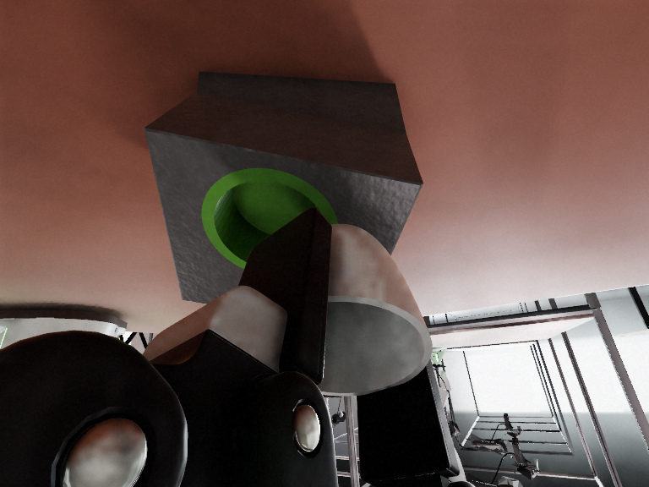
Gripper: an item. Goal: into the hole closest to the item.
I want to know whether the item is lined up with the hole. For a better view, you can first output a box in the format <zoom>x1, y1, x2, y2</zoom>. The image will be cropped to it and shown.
<zoom>120, 70, 520, 470</zoom>
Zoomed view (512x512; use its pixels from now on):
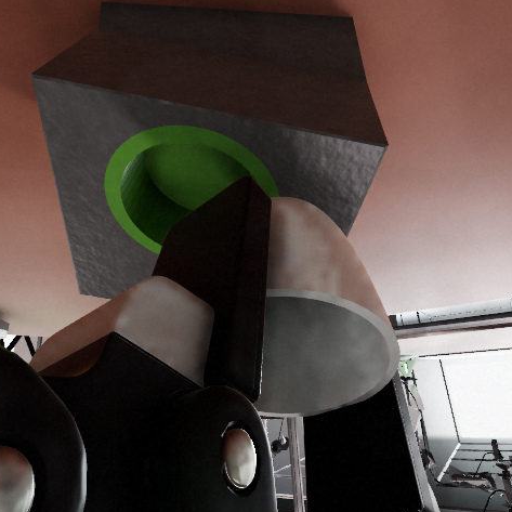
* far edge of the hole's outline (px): (188, 254)
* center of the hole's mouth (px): (192, 205)
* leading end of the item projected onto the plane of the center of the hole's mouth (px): (283, 208)
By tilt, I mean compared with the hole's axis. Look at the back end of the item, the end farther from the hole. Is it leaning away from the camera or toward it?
Toward it
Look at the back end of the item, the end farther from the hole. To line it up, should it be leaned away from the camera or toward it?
Away
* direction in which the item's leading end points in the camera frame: [0.04, -0.63, 0.78]
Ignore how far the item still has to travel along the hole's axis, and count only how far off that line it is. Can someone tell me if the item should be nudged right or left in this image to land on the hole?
It should be nudged left.
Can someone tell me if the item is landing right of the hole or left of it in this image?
It's landing right of it.
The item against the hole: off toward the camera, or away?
toward the camera
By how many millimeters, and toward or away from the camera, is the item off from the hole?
5 mm toward the camera.
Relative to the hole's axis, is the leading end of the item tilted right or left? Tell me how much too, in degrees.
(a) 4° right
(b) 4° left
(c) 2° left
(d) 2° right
c
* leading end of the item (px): (281, 238)
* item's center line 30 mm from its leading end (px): (282, 337)
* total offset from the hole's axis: 26 mm
